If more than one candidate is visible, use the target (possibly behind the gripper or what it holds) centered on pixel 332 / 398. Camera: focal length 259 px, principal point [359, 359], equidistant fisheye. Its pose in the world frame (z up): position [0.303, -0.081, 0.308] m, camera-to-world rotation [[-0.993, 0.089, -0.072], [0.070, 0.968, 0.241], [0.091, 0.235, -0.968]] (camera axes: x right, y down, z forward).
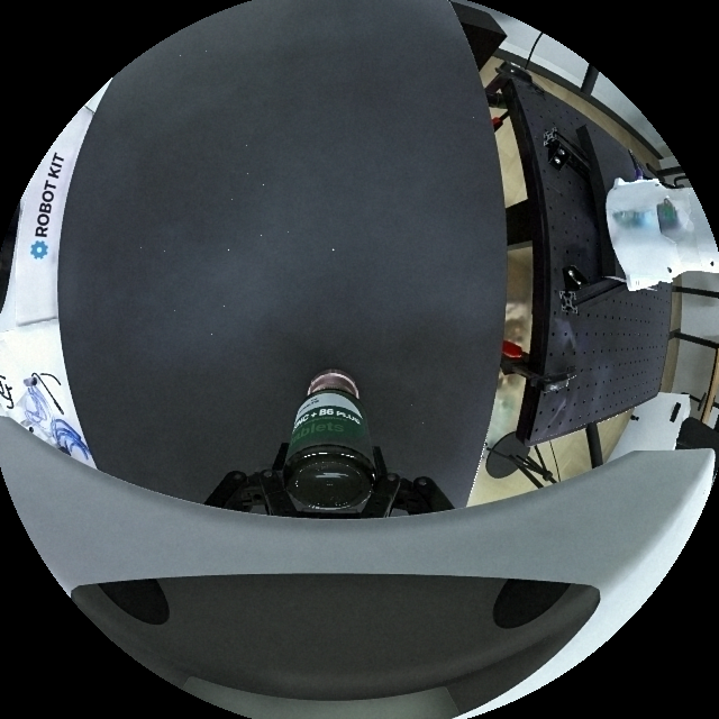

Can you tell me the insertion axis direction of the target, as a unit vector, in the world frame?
[0.00, 0.00, -1.00]
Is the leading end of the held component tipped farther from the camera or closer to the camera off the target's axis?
Closer
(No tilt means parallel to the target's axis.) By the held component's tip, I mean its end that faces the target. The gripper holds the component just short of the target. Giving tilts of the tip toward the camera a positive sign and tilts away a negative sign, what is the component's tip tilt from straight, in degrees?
+6°
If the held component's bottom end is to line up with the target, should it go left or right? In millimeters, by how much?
Right, 0.4 mm
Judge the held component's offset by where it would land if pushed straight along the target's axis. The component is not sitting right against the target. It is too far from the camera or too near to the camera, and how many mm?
Too far from the camera, by 4.2 mm.
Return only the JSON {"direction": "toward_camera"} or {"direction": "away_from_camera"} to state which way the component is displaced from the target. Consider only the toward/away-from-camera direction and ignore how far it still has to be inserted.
{"direction": "away_from_camera"}
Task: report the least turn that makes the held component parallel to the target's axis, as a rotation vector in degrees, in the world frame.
[6, -2, 0]
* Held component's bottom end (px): [332, 403]
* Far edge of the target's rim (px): [332, 419]
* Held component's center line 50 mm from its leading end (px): [331, 431]
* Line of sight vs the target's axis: 22 degrees
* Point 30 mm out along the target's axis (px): [332, 410]
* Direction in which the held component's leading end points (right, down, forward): [-0.07, -0.34, 0.94]
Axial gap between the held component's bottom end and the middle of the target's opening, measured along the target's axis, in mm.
Unclear at this size: about 0 to 8 mm. A closer look would settle it.
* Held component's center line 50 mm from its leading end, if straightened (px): [332, 426]
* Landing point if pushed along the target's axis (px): [332, 401]
